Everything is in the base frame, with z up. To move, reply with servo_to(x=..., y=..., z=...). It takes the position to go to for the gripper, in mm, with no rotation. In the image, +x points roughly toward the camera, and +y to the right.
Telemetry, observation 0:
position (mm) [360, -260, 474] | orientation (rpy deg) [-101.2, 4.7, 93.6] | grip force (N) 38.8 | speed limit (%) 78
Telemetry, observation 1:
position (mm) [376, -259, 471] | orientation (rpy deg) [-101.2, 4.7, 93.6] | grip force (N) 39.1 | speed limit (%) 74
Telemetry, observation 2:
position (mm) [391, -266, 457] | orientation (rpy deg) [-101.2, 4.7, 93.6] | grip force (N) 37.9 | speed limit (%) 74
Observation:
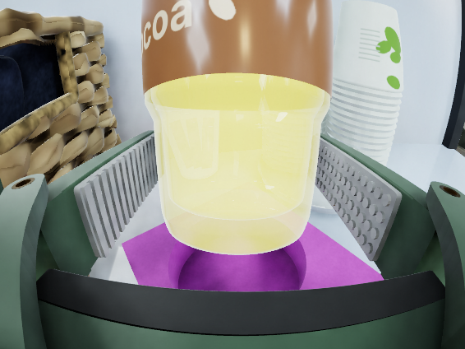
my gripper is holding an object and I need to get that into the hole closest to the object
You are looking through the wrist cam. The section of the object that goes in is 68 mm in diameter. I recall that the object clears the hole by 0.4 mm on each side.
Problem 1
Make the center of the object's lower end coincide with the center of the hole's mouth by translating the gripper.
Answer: servo_to(x=399, y=-266, z=443)

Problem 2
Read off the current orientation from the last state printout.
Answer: [-101.2, 4.7, 93.6]

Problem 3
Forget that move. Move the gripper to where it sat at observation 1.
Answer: servo_to(x=376, y=-259, z=471)
